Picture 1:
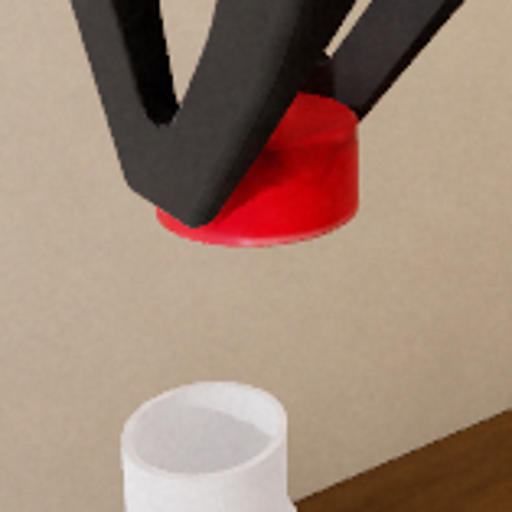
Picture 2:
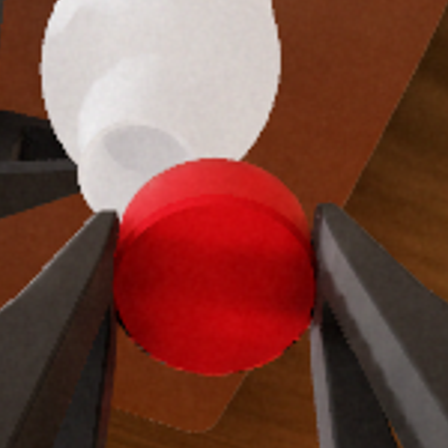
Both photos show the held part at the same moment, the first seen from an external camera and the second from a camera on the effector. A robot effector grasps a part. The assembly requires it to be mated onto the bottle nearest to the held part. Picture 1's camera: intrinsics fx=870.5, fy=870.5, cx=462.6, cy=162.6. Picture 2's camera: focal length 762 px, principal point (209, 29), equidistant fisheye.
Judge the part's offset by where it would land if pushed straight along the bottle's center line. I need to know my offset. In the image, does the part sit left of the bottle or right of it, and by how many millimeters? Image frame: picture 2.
Right of it, 14.3 mm
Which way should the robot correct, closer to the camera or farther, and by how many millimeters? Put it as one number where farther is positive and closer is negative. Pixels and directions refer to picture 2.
+2.3 mm
